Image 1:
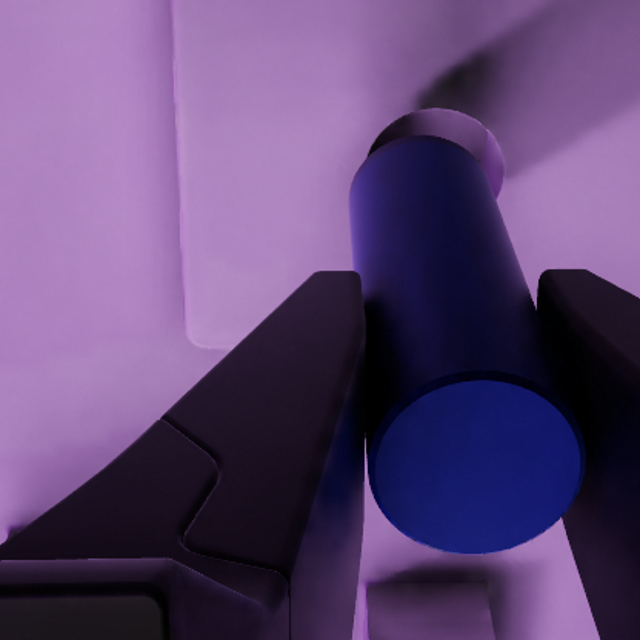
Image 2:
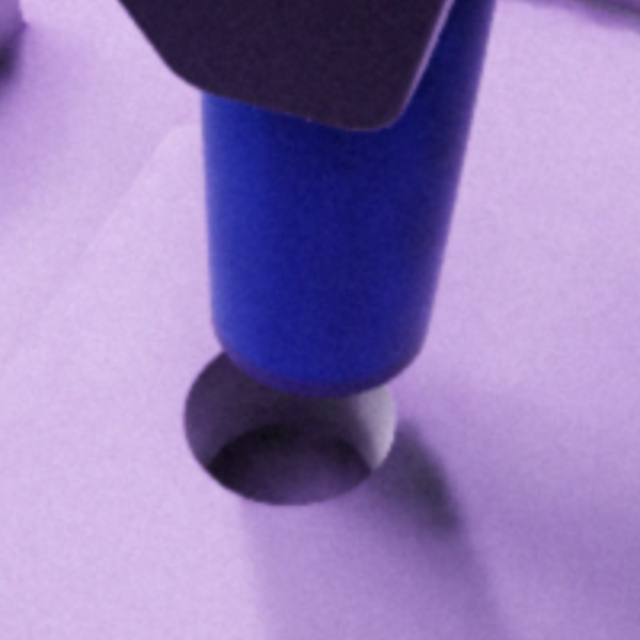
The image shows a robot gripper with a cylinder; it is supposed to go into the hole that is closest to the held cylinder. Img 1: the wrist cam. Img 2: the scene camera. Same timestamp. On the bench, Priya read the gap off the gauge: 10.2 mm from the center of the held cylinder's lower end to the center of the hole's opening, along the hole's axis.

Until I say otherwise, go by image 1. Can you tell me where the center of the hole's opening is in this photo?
(434, 174)
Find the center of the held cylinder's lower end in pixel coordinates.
(419, 200)
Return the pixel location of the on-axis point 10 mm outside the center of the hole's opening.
(442, 210)
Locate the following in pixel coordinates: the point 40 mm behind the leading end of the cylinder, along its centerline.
(457, 402)
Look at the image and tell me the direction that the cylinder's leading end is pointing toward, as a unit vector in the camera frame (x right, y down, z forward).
[-0.03, -0.31, 0.95]
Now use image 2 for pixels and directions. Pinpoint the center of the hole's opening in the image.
(289, 413)
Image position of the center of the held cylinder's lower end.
(320, 313)
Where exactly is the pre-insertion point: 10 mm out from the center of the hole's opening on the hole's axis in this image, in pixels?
(290, 335)
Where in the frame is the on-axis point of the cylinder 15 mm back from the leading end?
(331, 160)
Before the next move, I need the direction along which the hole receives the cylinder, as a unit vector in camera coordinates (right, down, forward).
[0.01, 0.47, 0.88]
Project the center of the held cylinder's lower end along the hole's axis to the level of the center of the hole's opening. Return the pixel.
(316, 394)
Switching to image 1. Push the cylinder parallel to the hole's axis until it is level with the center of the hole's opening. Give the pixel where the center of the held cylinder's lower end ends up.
(412, 164)
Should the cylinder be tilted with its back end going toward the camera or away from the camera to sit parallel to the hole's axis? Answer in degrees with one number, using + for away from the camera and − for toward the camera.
1.3
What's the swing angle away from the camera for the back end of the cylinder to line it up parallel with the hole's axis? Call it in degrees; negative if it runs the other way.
1.3
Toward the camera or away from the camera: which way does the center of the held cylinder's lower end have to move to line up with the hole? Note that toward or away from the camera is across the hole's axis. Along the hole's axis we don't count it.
Away
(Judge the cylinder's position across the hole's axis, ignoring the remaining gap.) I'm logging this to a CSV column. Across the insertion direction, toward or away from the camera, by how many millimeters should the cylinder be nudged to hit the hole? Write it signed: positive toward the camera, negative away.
-2
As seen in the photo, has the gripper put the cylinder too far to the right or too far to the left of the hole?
It has put it too far to the left.
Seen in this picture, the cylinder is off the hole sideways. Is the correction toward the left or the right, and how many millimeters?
Toward the right, 2 mm
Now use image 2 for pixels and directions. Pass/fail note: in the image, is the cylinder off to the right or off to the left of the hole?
Off to the right
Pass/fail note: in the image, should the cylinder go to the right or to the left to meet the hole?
To the left
